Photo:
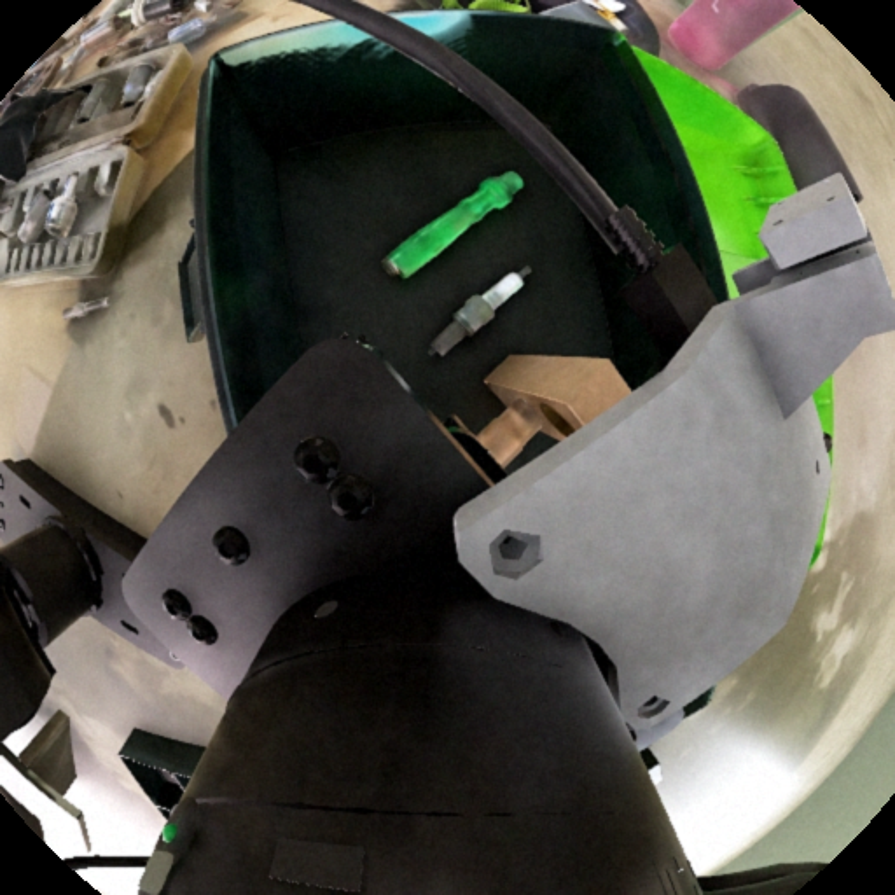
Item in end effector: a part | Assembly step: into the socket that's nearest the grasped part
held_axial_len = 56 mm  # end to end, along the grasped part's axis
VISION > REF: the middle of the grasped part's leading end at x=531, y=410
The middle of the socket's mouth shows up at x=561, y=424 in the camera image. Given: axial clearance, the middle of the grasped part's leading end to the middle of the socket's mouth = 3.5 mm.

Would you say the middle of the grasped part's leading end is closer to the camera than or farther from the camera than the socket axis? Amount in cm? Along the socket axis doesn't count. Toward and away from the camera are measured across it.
Can't tell exactly from this view: somewhere between 0.10 cm farther and 1.50 cm farther. I'd look again from closer, or from another side.
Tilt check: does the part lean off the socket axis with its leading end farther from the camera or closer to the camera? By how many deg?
Farther, 1°
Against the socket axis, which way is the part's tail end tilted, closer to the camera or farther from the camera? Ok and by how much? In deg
Closer, 1°
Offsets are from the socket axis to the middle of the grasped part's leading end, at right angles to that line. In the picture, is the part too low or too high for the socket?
It's too high in the picture.
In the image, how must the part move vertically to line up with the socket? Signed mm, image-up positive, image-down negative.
-11.7 mm
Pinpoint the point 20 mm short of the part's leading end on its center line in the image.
x=493, y=447
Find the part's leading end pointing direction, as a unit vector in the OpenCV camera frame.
[0.71, -0.70, -0.03]
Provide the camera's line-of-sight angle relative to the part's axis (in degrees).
79°
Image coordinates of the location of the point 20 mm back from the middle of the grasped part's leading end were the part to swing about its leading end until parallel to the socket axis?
x=493, y=448
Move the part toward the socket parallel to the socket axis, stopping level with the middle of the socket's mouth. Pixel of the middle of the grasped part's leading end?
x=537, y=404
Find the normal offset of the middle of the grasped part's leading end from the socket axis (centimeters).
1.24 cm
